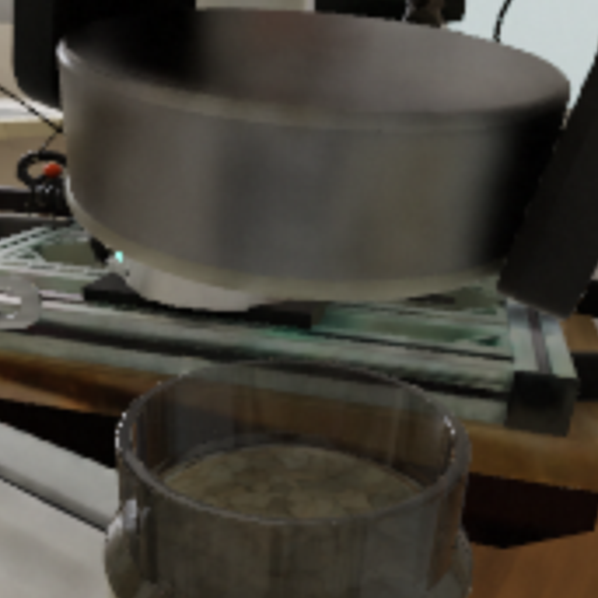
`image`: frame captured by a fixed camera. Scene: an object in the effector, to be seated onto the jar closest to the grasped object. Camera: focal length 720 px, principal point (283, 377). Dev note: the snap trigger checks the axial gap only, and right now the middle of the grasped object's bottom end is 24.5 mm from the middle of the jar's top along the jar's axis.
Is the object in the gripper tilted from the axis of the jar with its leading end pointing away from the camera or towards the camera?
away

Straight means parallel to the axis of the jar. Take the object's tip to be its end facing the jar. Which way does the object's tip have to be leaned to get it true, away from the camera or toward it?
Toward

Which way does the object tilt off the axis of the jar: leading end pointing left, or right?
left

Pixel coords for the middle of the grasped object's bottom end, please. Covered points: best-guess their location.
(303, 194)

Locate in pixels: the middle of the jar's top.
(293, 424)

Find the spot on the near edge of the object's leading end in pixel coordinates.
(295, 304)

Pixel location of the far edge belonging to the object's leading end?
(307, 130)

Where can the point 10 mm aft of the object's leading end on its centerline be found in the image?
(312, 89)

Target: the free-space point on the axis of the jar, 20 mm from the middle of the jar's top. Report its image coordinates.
(301, 245)

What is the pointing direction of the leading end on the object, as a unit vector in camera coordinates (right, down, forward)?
[-0.07, 0.82, 0.57]

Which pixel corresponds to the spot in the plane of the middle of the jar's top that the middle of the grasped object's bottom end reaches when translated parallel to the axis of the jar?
(293, 414)

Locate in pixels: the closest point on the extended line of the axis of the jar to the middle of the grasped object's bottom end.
(303, 199)
